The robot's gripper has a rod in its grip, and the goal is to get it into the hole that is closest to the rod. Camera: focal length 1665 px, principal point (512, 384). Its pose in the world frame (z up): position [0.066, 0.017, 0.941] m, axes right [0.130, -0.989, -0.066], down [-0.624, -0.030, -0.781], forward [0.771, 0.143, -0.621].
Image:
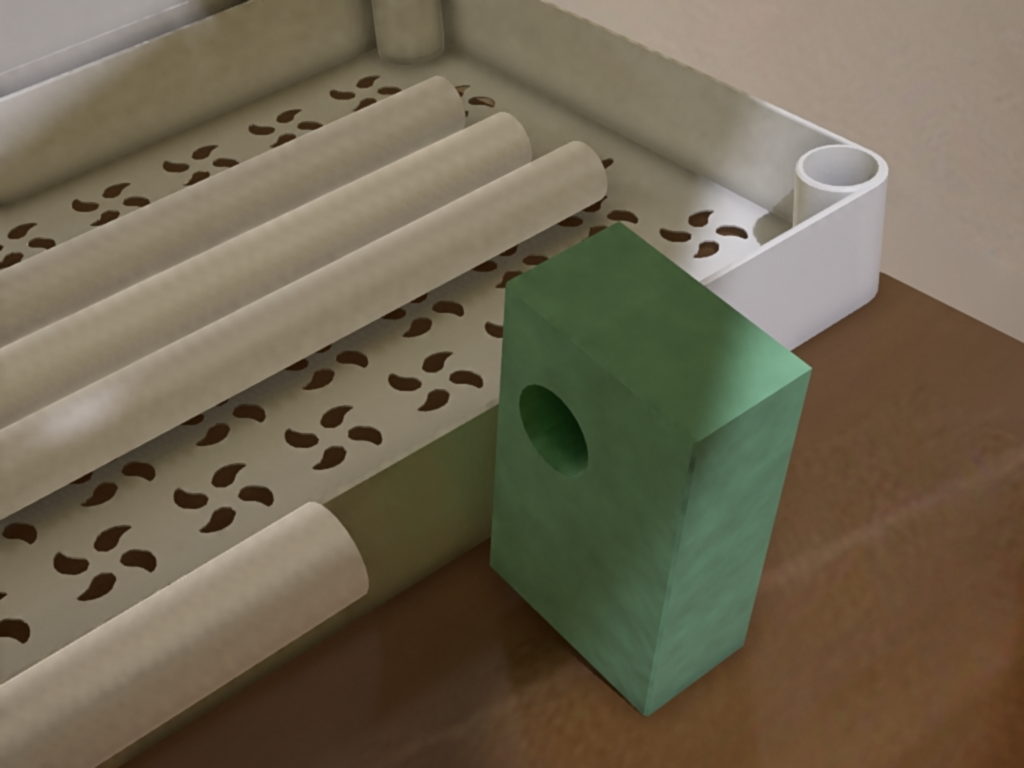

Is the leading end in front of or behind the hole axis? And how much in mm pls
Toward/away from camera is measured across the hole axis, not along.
In front, 5.1 mm
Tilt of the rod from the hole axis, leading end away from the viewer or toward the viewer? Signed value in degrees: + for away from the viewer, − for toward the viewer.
-0.3
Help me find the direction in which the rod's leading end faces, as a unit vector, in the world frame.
[0.74, -0.67, 0.01]
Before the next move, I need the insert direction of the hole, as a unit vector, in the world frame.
[0.74, -0.67, 0.00]
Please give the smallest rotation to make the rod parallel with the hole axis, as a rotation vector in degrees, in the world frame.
[0, 0, 0]
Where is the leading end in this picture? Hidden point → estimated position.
(335, 549)
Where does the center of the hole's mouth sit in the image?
(553, 431)
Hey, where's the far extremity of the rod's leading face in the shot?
(320, 558)
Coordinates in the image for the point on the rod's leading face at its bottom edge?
(364, 595)
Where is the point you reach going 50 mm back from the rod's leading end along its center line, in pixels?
(55, 721)
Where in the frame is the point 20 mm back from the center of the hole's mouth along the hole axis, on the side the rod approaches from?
(464, 485)
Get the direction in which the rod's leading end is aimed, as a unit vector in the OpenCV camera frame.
[0.76, -0.45, 0.47]
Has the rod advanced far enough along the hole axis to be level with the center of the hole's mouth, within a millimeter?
No
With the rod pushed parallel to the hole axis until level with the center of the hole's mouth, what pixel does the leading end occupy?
(559, 414)
